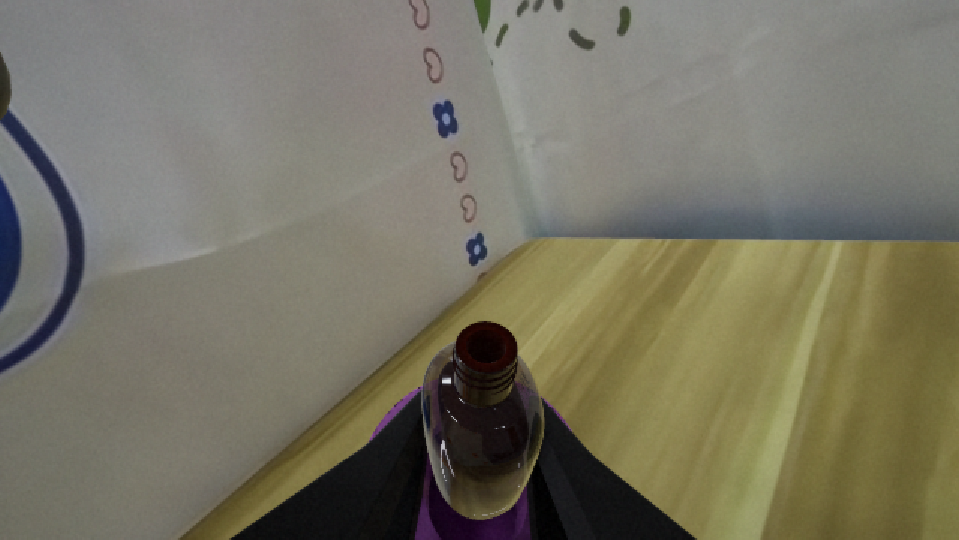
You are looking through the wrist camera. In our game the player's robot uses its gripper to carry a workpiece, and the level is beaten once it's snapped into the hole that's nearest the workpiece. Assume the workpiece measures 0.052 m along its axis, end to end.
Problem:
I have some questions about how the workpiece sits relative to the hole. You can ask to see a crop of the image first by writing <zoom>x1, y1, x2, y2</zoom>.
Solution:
<zoom>340, 280, 600, 540</zoom>
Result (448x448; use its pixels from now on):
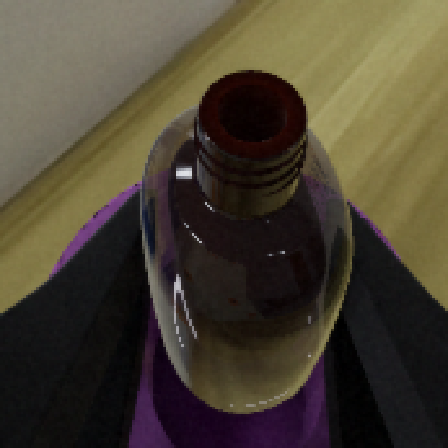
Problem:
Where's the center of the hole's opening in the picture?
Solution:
(232, 346)
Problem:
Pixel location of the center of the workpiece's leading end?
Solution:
(236, 305)
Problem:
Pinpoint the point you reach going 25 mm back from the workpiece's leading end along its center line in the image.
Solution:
(242, 230)
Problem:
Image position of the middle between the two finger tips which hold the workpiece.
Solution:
(240, 224)
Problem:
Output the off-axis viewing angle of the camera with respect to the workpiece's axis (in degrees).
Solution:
21.8
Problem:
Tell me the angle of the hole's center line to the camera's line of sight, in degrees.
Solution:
12.7
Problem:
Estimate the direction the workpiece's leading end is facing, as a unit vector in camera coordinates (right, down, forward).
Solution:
[-0.04, 0.72, 0.69]
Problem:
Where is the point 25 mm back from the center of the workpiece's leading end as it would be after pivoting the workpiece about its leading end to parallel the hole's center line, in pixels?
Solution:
(243, 251)
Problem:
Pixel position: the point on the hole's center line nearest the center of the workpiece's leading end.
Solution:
(233, 333)
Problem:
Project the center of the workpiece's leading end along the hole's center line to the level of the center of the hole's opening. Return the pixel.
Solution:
(234, 319)
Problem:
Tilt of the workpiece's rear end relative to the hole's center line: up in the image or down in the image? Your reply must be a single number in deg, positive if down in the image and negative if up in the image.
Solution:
-6.5
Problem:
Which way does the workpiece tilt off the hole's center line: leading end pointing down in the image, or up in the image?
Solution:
Down
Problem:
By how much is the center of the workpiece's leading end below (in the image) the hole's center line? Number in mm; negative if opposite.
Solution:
-4.2
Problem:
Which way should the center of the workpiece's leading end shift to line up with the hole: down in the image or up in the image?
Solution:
Down
